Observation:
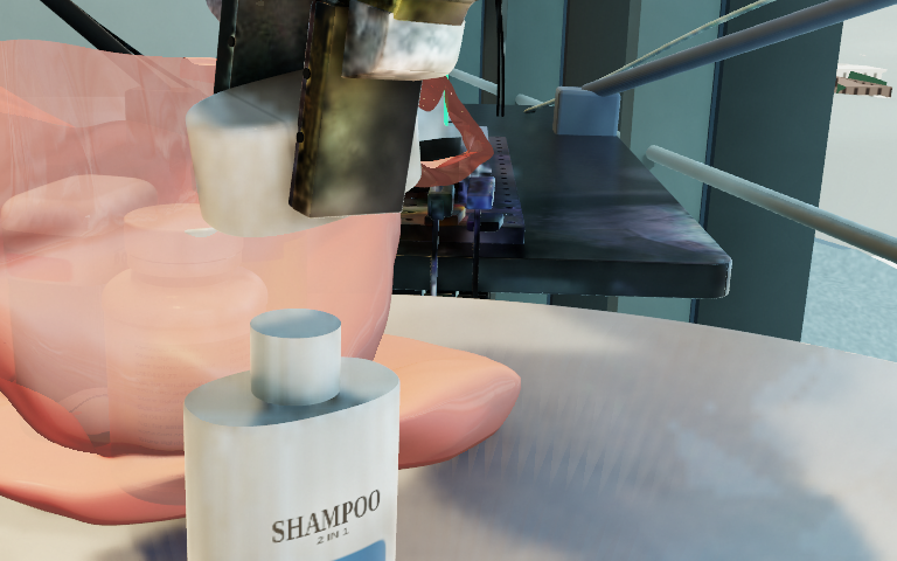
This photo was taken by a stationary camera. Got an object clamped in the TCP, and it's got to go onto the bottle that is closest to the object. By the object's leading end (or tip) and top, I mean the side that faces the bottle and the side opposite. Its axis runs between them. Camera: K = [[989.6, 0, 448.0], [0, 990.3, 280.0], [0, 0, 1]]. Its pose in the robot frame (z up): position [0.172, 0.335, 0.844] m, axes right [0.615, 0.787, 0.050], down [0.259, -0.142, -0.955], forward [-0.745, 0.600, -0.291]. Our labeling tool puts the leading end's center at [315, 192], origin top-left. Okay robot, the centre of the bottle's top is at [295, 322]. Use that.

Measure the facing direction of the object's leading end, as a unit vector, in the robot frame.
[-0.12, 0.20, -0.97]
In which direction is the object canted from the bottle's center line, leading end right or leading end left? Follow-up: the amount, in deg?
right, 7°
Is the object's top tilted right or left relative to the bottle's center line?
left
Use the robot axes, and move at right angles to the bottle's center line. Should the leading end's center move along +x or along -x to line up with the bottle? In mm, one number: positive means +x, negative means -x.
3
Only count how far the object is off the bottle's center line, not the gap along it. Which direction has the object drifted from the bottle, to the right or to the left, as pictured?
It has drifted to the right.
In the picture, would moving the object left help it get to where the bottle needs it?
Yes
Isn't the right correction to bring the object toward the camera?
Yes
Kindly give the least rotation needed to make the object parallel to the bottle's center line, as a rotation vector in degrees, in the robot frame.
[-12, -7, 0]
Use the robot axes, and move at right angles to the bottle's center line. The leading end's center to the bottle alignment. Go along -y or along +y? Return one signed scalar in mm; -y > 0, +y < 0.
6
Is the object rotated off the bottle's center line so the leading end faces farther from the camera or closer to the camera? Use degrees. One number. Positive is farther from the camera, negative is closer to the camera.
12
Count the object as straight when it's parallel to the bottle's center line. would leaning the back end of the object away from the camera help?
yes
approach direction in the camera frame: [-0.05, 0.96, 0.29]
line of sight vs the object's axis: 66°
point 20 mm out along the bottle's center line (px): [296, 225]
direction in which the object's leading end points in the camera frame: [0.04, 0.87, 0.49]
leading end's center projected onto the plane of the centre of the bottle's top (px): [313, 313]
